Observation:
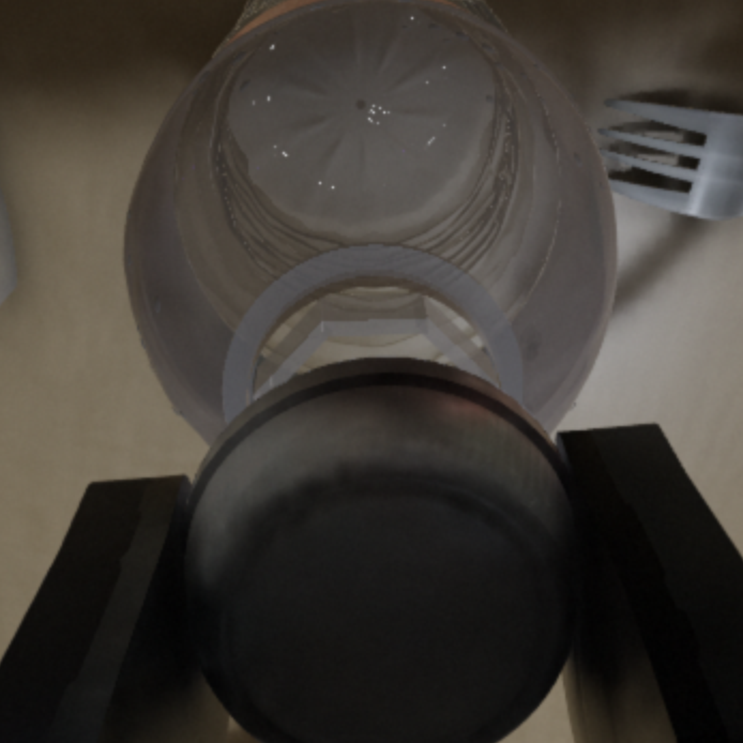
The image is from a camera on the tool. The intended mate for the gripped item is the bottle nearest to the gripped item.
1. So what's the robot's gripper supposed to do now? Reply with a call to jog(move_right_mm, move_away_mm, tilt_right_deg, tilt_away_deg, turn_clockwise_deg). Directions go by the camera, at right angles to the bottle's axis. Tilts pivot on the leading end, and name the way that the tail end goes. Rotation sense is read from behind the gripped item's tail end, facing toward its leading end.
jog(0.3, 2.3, -1, 2, 0)
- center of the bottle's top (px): [377, 437]
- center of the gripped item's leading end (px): [380, 550]
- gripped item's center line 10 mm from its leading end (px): [385, 625]
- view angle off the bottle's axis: 25°
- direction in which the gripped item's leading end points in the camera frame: [-0.04, -0.54, 0.84]
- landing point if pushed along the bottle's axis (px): [372, 415]
